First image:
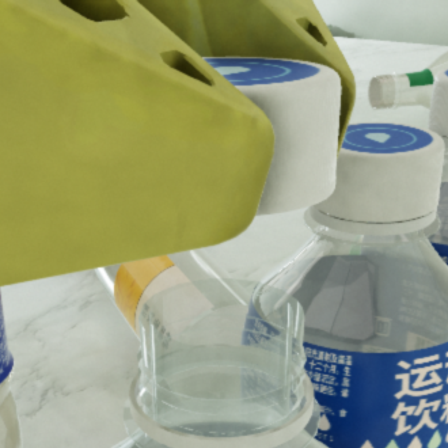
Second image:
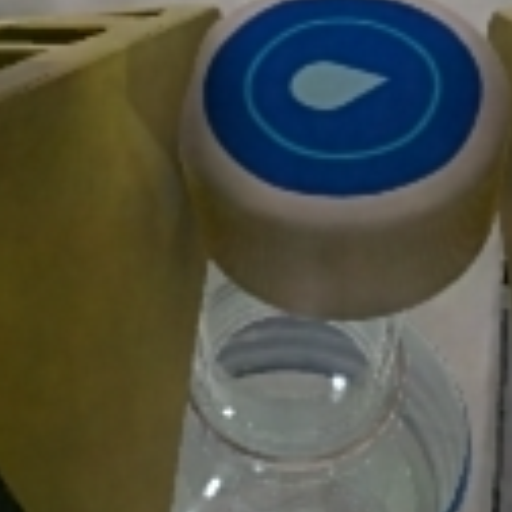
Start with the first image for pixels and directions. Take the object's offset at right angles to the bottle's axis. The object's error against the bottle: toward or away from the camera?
Toward

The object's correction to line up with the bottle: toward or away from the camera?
Away

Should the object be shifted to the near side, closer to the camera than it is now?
No

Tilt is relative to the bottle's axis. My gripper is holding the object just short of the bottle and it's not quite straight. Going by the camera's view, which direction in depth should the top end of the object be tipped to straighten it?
Toward the camera
